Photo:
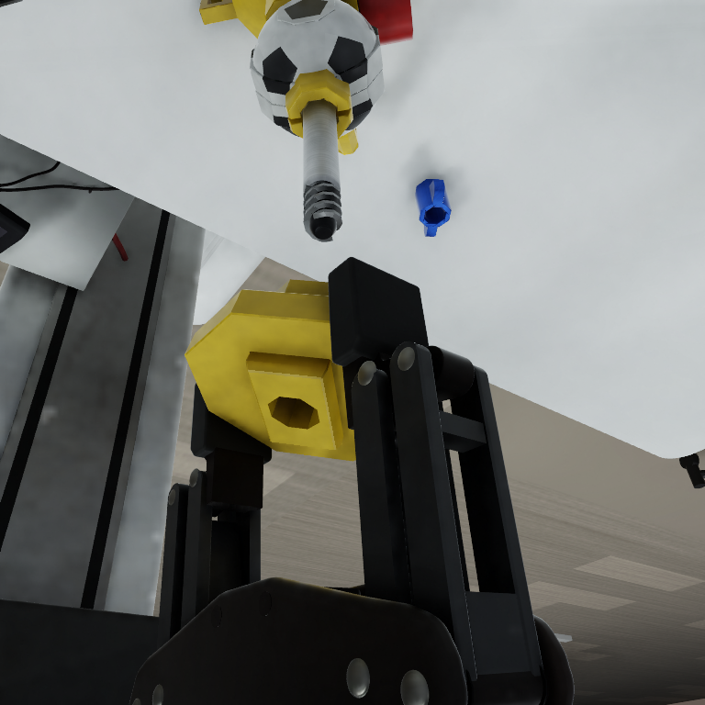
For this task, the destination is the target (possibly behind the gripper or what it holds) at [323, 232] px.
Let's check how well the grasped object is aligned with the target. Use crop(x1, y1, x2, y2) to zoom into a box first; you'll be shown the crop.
crop(170, 130, 470, 430)
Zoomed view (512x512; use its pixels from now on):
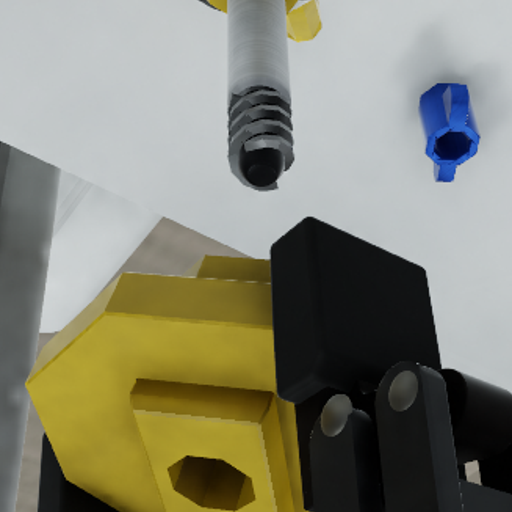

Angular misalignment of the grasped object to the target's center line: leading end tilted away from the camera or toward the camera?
away

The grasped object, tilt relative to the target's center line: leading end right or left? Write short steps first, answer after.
Leading end at (261, 332)
20 mm back along its center line: (225, 443)
If it were straight, that would be at (264, 452)
The difference has a component of 39.3 px left
At about 7.81 px/mm, that's 39.3 / 7.81 = 5.0 mm
Its tail end leans asin(5.0 / 20) = 14° that way, so its leading end points right
So: right

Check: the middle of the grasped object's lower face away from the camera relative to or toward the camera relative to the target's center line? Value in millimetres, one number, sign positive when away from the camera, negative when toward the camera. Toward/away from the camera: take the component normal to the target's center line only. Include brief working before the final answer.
Leading end at (261, 332), target at (261, 175)
Gap along the axis ≈ 25.2 mm
Pushed straight on, it lands at (257, 206)
Its miss has a component of 30.9 px away from the camera
Scale that way ≈ 4.92 px/mm
Offset = 30.9 / 4.92 = 6.3 mm
So: 6.3

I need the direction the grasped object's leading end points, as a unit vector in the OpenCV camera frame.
[0.20, -0.74, 0.64]

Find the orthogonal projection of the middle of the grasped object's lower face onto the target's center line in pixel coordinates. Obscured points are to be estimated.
(265, 302)

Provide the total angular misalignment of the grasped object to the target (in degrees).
15 degrees
